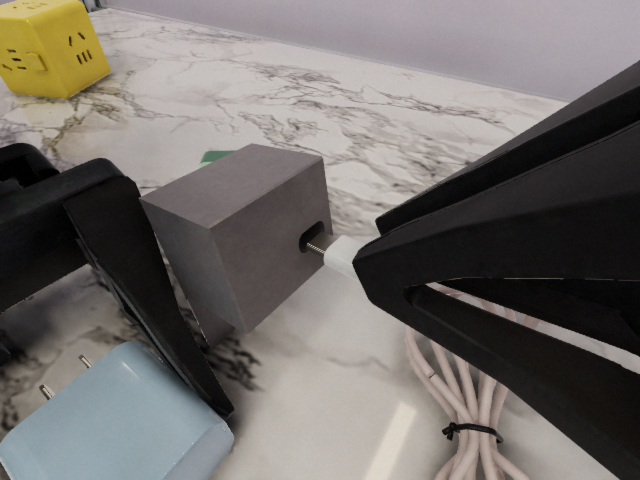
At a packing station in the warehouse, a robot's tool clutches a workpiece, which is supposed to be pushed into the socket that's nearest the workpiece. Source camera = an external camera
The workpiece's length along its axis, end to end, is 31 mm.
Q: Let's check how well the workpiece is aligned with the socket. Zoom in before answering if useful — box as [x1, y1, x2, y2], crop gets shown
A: [290, 200, 390, 300]
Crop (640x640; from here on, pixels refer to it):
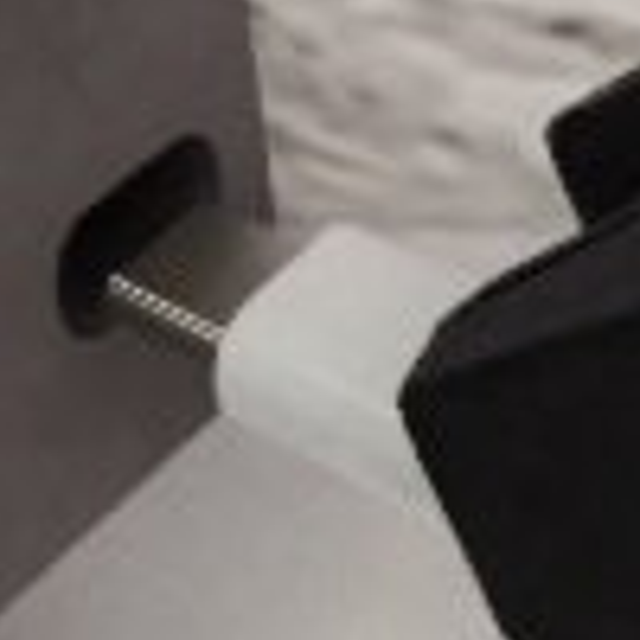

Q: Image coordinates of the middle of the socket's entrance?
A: (142, 236)

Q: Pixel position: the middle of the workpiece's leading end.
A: (157, 257)

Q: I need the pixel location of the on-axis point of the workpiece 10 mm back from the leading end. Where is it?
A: (337, 340)

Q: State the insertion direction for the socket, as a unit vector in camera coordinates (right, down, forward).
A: [-0.78, -0.28, 0.57]

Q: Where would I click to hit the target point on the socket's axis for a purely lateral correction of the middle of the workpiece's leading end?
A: (158, 242)

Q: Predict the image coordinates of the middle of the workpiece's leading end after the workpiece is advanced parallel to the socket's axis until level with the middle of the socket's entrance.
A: (142, 251)

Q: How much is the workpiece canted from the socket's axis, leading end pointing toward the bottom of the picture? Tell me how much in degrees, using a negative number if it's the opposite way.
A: -4

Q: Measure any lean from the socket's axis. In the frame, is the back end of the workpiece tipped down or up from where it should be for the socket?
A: down

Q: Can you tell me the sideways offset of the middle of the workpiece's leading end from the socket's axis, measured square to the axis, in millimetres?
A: 0.8 mm
